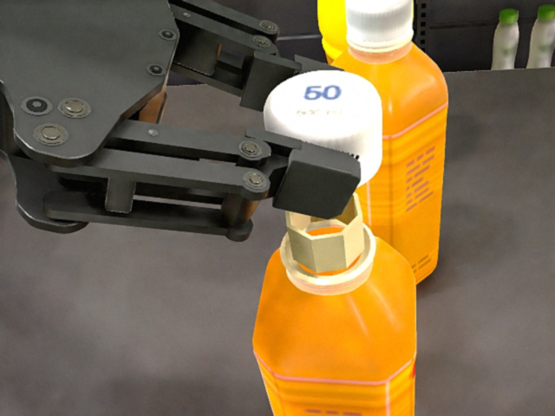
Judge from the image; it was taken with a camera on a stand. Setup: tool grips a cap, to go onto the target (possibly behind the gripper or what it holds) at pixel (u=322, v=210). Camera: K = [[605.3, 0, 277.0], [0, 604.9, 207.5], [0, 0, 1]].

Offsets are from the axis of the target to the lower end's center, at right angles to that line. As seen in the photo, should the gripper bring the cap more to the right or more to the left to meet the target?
It should bring it more to the left.
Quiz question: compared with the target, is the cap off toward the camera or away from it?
Toward it
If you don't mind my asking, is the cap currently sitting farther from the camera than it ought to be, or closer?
closer
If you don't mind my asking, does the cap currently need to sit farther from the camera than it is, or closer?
farther
